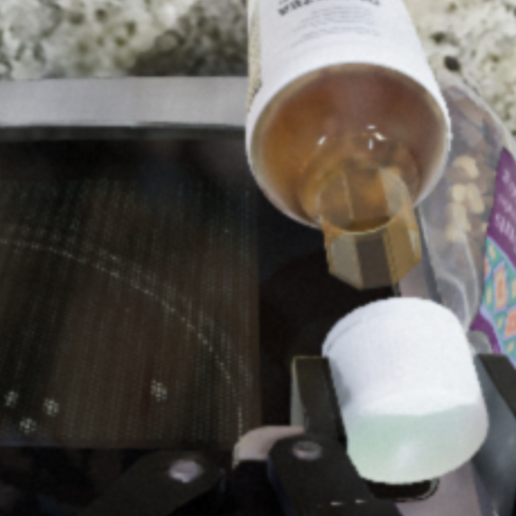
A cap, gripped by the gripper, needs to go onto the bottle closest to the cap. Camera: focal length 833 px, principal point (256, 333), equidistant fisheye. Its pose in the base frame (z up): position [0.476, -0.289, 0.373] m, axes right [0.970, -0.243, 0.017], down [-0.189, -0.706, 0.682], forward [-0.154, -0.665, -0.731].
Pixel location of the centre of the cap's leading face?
(393, 349)
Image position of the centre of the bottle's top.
(374, 252)
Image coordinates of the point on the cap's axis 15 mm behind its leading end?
(401, 405)
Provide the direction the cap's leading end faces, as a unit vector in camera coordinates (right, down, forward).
[-0.01, -0.73, 0.69]
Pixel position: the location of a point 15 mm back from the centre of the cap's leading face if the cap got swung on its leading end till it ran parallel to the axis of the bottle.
(403, 402)
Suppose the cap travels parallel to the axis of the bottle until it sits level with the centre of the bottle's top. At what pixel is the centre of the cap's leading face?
(368, 226)
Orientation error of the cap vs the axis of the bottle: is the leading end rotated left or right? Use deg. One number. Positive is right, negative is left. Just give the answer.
1
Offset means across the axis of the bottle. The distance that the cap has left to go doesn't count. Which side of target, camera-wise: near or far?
Near.
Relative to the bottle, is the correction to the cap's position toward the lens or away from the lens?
Away from the lens
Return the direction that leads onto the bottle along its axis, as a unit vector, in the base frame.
[0.00, 0.00, -1.00]
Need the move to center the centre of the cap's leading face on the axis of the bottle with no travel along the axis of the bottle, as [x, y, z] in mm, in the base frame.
[0.2, -8.4, 0.0]
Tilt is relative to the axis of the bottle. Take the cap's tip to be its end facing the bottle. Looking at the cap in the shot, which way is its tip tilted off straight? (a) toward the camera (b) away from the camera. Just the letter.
a
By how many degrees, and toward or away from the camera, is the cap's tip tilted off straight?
3 degrees, toward the camera.
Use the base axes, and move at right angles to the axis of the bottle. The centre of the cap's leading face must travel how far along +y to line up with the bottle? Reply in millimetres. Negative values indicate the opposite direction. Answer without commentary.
-8.4
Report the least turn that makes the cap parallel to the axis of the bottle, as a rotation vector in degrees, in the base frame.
[-3, 1, 0]
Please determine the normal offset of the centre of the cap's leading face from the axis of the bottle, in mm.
8.4
